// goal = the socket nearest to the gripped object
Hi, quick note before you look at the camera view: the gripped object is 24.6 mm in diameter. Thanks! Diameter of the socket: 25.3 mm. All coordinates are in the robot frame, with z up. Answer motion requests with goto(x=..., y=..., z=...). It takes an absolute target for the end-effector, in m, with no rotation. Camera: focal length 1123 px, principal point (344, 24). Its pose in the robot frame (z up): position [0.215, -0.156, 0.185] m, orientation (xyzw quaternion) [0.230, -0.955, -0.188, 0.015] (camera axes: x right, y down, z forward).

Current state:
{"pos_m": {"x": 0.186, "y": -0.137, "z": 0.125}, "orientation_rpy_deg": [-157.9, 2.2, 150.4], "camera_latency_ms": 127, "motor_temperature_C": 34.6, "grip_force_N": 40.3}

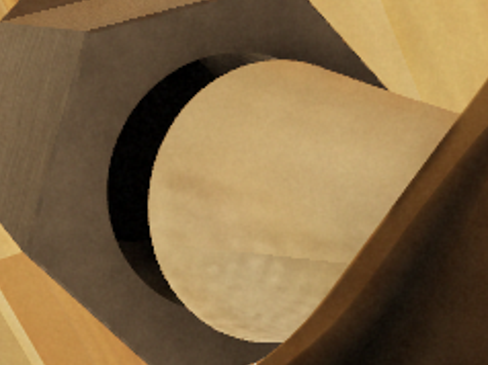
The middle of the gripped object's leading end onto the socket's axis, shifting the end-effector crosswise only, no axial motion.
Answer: goto(x=0.186, y=-0.137, z=0.125)
